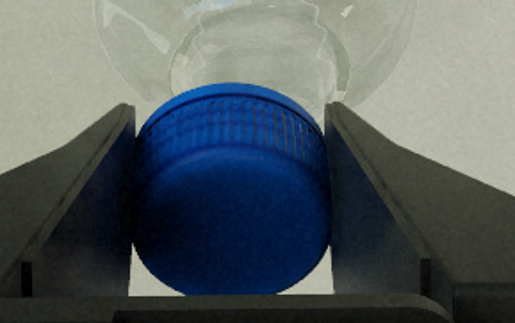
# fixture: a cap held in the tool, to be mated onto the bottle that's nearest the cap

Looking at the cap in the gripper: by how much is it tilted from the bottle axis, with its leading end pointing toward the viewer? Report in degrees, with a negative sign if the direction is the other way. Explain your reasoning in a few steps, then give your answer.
If it were straight, the cap would be seen about 44° from end-on
It's seen about 39° from end-on
Its back end leans 44 - 39 = 5° toward the viewer, so its leading end points away from the viewer
So: -5
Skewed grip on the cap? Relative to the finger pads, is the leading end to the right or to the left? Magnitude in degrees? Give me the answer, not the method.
left, 1°
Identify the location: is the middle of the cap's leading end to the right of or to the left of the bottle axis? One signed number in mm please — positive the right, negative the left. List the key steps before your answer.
Leading end at [230, 162], bottle at [263, 143]
Gap along the axis ≈ 4.2 mm
Pushed straight on, it lands at [229, 145]
Its miss has a component of 33.4 px to the left
Scale that way ≈ 6.04 px/mm
Offset = 33.4 / 6.04 = 5.5 mm
So: -5.5
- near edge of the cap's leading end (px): [226, 81]
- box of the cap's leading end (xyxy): [131, 81, 328, 236]
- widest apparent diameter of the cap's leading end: 197 px
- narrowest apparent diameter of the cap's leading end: 154 px
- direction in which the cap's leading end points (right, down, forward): [-0.03, -0.51, 0.86]
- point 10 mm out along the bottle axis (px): [265, 186]
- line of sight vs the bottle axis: 43°
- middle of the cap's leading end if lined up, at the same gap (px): [264, 160]
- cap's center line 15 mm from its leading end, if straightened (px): [231, 232]
